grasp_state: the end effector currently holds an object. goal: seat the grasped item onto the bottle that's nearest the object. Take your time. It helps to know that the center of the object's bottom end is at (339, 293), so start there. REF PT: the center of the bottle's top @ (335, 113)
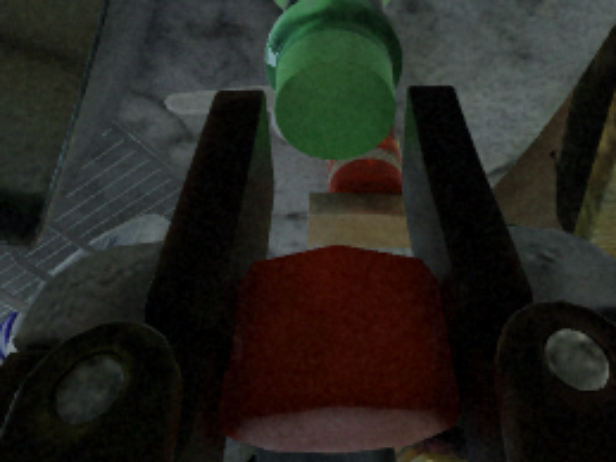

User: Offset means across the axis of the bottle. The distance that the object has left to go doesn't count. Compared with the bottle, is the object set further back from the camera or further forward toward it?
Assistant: Further forward

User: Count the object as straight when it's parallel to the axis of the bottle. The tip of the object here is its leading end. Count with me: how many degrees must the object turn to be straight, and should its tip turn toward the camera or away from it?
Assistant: 15 degrees, away from the camera.
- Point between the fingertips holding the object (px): (336, 137)
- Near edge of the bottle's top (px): (334, 59)
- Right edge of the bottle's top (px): (397, 112)
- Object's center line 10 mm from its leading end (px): (340, 392)
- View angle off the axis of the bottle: 36 degrees
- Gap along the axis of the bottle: 37.8 mm
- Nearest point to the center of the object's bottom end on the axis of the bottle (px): (340, 302)
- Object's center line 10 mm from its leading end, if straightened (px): (341, 382)
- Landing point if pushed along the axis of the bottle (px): (334, 106)
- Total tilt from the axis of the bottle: 15 degrees
